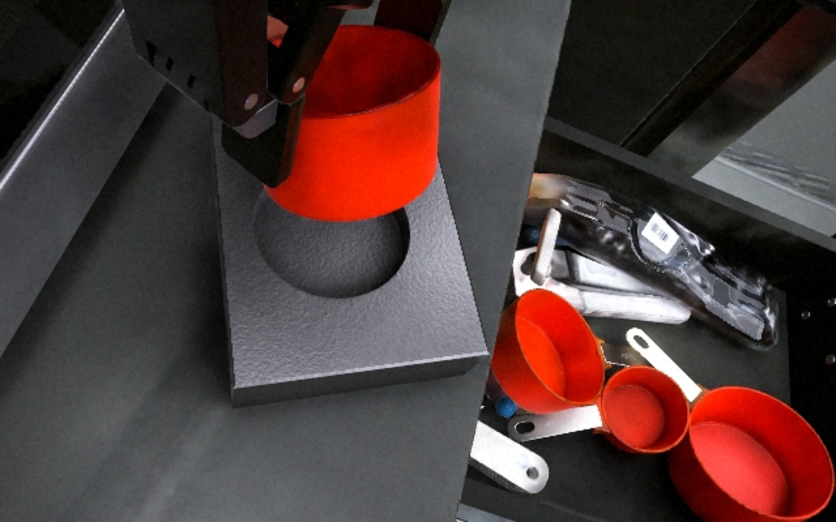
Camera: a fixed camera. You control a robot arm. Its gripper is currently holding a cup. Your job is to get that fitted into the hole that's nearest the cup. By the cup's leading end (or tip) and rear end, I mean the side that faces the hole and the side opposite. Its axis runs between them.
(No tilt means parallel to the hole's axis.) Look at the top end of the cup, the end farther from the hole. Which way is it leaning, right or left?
Left
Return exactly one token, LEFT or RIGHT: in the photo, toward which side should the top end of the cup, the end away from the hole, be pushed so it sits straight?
RIGHT
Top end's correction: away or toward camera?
toward
